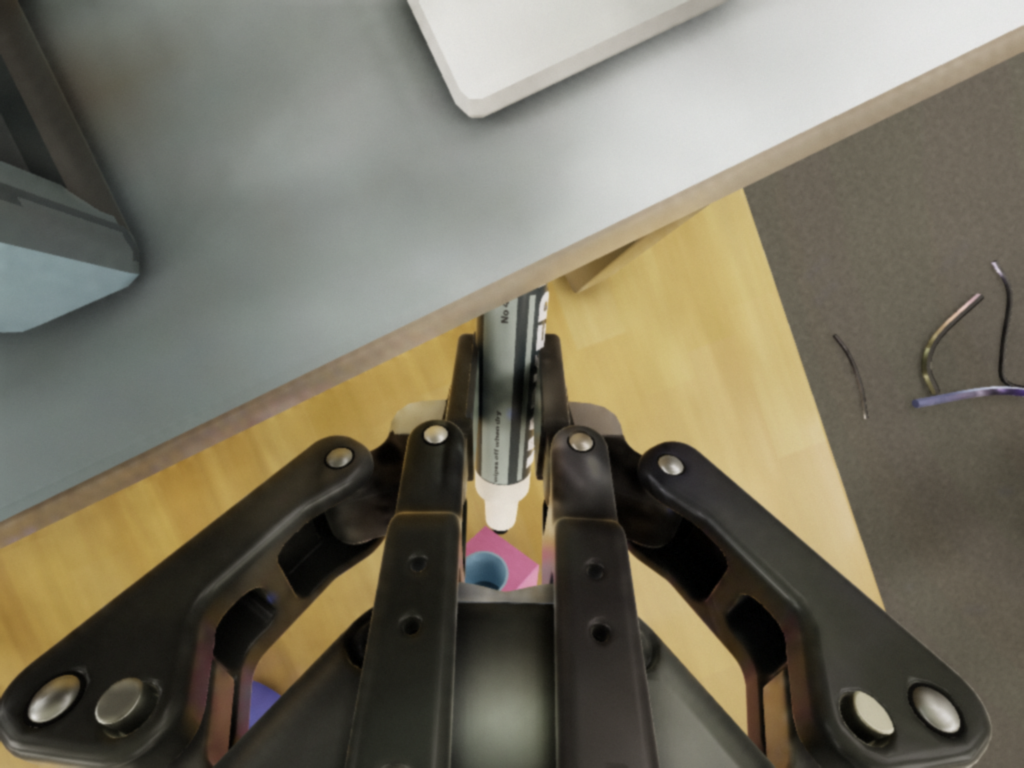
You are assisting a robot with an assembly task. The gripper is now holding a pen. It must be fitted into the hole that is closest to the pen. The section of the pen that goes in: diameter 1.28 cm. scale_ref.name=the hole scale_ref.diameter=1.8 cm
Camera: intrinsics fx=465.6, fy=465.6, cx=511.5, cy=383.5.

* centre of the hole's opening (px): (483, 573)
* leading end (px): (500, 530)
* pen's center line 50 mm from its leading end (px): (505, 418)
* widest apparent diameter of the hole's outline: 46 px
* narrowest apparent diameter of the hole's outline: 42 px
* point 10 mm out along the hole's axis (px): (483, 557)
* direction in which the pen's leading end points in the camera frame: [-0.05, 0.85, 0.53]
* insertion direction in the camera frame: [-0.04, 0.82, 0.57]
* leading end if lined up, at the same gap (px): (483, 530)
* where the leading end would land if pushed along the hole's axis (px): (498, 573)

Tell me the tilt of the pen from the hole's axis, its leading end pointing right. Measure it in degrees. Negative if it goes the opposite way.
-0.6

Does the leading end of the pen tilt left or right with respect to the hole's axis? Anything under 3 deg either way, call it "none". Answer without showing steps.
none

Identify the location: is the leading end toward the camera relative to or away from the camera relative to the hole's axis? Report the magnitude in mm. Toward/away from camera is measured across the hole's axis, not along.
toward, 0.2 mm

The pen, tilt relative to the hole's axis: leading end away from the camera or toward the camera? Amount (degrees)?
toward, 2.9 deg
